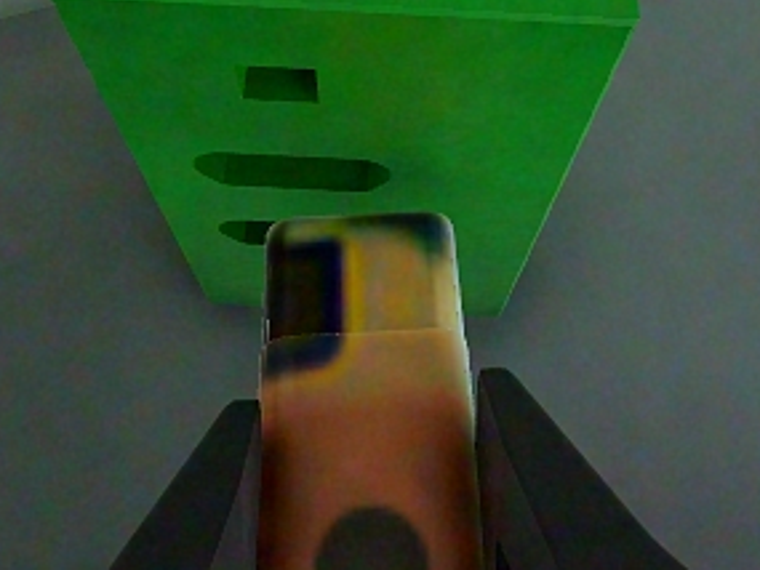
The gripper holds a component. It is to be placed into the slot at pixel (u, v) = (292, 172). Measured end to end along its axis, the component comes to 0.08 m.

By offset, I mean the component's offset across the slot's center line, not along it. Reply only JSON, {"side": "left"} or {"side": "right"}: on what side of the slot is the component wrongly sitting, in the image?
{"side": "right"}

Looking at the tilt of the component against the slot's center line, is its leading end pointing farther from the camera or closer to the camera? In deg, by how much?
11 degrees farther

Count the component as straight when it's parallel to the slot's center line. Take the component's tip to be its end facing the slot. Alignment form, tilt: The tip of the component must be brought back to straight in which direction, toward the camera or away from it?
The tip must be brought back 11° toward the camera.

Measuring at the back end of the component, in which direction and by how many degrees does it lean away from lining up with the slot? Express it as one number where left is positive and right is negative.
-5°

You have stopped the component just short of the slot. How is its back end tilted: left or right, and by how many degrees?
Right, 5°

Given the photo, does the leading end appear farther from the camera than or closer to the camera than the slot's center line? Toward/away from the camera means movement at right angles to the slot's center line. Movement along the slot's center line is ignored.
closer
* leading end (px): (359, 229)
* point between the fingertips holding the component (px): (369, 433)
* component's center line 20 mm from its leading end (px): (365, 402)
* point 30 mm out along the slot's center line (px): (264, 437)
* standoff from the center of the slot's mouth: 7.2 mm
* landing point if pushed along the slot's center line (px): (363, 171)
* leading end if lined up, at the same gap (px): (286, 230)
